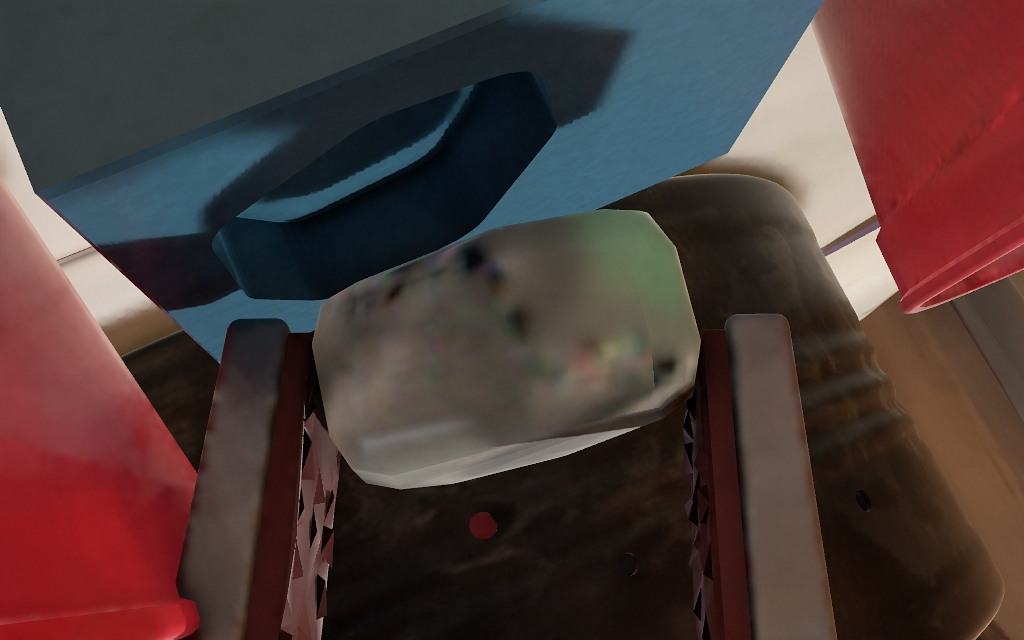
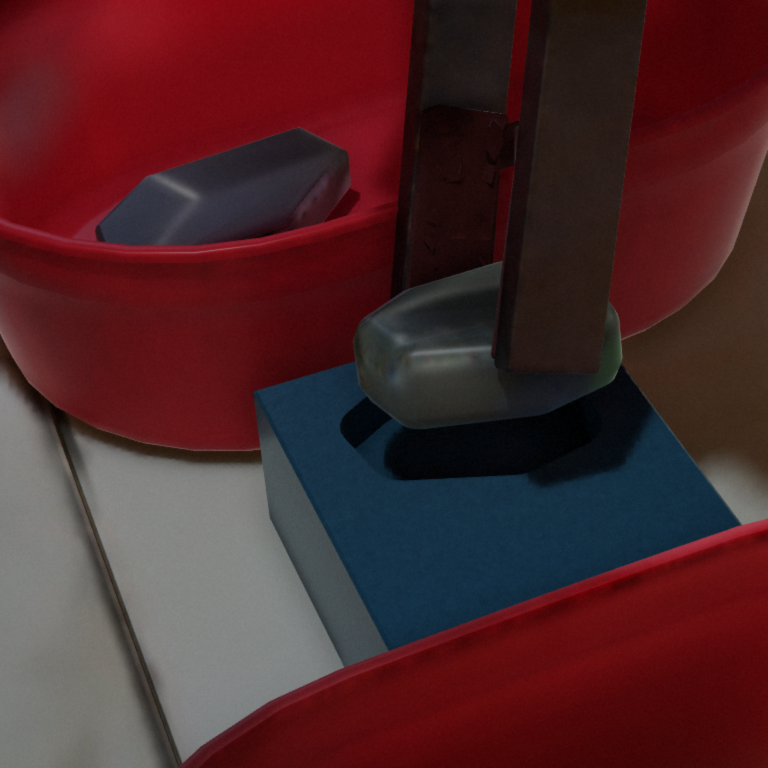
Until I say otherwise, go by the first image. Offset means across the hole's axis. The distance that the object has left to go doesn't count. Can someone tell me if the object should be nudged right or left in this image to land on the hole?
It should be nudged left.

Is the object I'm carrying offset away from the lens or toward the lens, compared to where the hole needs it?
It's offset toward the lens.

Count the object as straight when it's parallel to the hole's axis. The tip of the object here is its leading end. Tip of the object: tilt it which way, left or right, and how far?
12° to the left

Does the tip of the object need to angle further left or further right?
Further left
